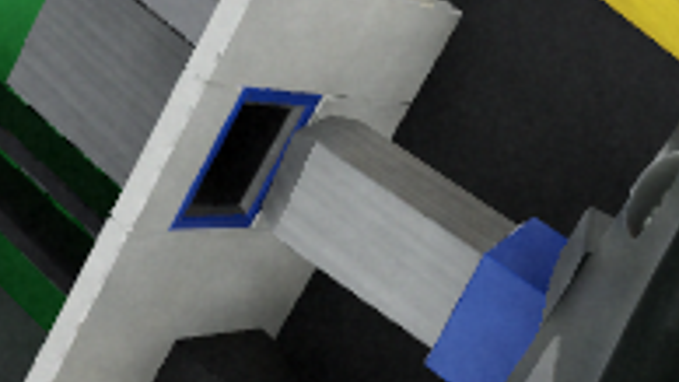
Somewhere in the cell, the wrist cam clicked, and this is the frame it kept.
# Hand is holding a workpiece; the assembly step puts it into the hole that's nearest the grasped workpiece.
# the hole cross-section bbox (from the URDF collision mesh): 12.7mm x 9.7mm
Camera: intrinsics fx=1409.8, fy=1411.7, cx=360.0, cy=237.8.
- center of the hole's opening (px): [247, 162]
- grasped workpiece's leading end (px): [293, 162]
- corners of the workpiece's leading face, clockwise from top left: [292, 126], [333, 108], [295, 194], [254, 216]
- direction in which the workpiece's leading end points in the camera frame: [-0.79, -0.55, 0.26]
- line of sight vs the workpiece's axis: 70.7°
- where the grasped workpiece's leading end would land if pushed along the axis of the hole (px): [267, 140]
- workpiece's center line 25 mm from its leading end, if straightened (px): [474, 310]
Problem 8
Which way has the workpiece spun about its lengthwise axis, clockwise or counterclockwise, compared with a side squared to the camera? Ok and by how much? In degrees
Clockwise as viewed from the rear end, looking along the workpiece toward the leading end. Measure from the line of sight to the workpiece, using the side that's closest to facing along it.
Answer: counterclockwise, 30.2°
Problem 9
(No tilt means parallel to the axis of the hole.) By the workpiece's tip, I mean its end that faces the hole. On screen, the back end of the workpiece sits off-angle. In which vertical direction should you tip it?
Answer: Down
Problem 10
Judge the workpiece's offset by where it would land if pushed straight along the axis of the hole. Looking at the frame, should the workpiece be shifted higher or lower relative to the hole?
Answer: Lower
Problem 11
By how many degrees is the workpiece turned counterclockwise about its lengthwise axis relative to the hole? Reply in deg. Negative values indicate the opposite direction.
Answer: +11.8
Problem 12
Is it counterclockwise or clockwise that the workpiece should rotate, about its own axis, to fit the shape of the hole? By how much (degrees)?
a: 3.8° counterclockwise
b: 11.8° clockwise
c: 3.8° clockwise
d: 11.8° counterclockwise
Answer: b
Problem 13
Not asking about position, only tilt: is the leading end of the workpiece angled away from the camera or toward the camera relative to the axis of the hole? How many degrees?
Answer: toward, 9.7°
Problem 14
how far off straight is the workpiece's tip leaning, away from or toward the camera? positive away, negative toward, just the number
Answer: -9.7°
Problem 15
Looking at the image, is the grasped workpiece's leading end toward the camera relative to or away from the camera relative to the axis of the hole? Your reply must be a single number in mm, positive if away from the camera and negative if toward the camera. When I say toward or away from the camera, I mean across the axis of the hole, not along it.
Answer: 0
